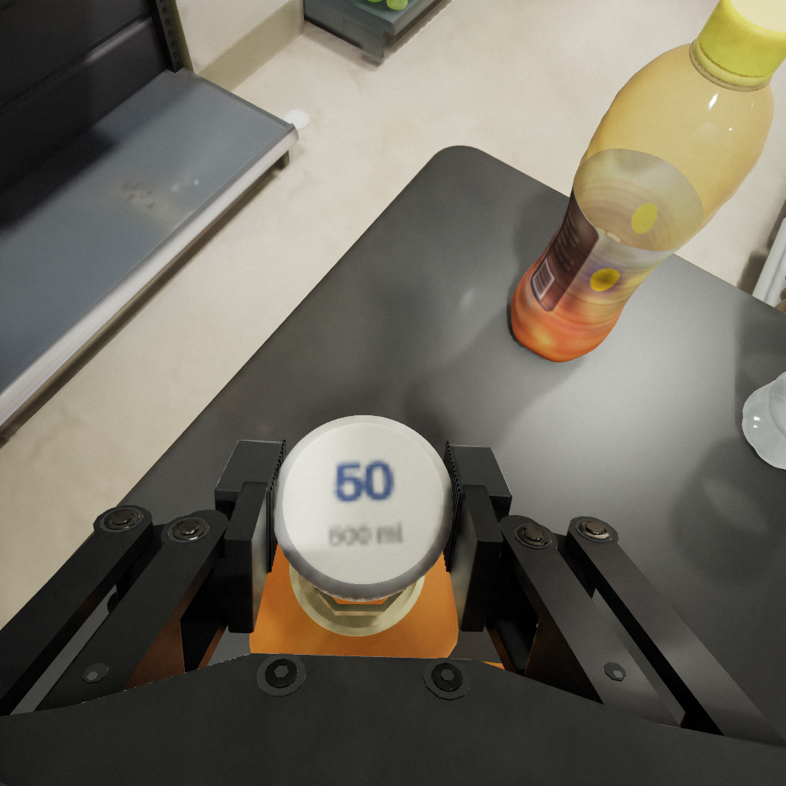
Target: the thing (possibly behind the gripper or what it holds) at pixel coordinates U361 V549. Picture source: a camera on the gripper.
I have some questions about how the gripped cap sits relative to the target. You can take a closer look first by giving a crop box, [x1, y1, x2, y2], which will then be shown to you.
[200, 330, 510, 640]
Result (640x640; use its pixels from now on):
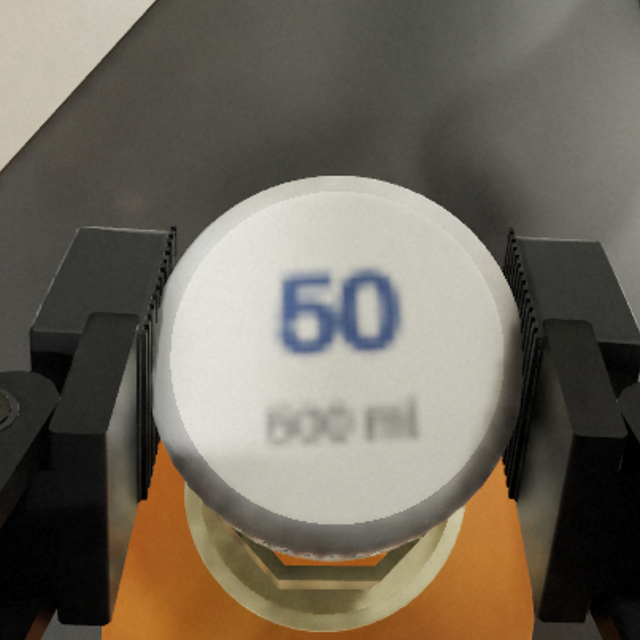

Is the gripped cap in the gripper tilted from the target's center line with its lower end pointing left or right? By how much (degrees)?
right, 1.4°

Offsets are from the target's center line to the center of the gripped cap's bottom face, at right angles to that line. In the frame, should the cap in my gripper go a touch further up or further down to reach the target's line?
down

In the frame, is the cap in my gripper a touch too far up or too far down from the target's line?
up

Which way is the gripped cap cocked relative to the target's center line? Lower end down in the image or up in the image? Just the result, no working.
up

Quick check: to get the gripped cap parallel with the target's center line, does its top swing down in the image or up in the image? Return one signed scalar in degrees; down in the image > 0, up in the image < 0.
-3.1

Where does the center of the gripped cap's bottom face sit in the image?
(335, 388)

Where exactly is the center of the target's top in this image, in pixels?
(333, 453)

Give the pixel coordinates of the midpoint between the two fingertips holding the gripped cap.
(338, 291)

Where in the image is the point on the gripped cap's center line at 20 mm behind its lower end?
(338, 350)

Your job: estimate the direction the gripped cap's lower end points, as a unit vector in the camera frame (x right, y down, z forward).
[-0.07, 0.36, 0.93]

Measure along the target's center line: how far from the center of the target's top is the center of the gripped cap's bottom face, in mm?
Hard to tell from nearly end-on: roughly 1 to 14 mm. A look from the side would help.

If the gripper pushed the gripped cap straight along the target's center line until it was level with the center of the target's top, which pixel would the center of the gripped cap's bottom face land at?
(331, 404)

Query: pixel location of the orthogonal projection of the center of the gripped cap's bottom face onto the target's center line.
(337, 440)
